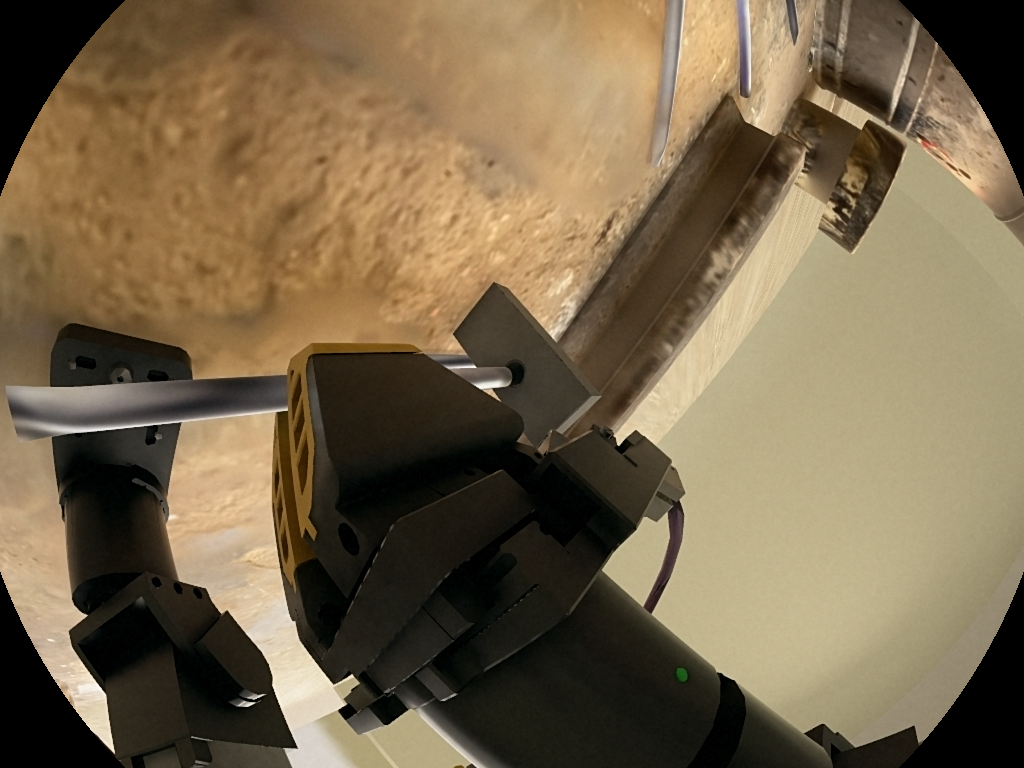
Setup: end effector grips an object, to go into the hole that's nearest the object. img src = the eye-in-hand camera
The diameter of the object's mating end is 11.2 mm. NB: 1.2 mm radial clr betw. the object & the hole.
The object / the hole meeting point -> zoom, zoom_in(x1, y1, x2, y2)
zoom_in(450, 330, 550, 430)
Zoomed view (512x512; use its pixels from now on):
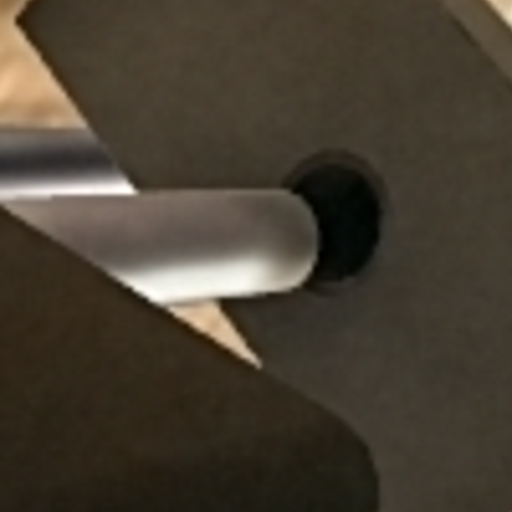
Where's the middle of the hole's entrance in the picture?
(330, 223)
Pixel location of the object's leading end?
(275, 239)
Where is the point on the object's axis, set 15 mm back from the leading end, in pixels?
(197, 244)
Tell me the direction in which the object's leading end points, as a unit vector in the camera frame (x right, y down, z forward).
[0.52, -0.05, 0.85]
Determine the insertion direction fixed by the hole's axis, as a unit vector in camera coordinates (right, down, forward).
[0.55, 0.03, 0.83]
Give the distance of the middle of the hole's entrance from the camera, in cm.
22.1 cm
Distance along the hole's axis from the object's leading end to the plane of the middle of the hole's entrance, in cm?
1.0 cm
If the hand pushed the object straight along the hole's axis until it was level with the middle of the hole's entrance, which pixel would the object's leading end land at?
(327, 244)
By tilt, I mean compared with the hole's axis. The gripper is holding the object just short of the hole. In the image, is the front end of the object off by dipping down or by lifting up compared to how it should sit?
up
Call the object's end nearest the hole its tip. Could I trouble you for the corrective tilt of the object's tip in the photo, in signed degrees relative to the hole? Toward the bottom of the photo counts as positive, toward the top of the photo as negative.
+5°
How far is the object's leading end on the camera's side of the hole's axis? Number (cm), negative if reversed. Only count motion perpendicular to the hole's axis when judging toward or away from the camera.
0.0
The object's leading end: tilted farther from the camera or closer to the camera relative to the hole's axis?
Farther
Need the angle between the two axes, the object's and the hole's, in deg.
5
